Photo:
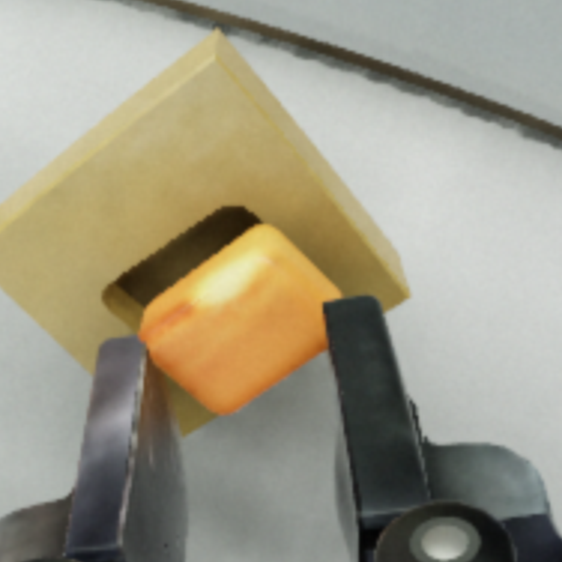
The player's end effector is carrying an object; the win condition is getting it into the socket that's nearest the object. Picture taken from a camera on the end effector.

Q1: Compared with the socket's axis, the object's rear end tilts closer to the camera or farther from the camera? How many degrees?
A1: 9° closer
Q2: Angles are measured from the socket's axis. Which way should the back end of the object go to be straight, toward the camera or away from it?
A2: Away from the camera, by 9°.
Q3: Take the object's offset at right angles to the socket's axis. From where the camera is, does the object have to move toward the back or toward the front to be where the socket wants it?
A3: back
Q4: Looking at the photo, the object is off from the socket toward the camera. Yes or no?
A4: Yes
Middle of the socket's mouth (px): [212, 293]
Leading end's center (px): [241, 300]
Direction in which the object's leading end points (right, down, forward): [0.01, -0.43, 0.90]
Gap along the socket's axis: 3 mm
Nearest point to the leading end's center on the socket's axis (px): [211, 305]
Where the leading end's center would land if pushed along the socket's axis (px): [241, 288]
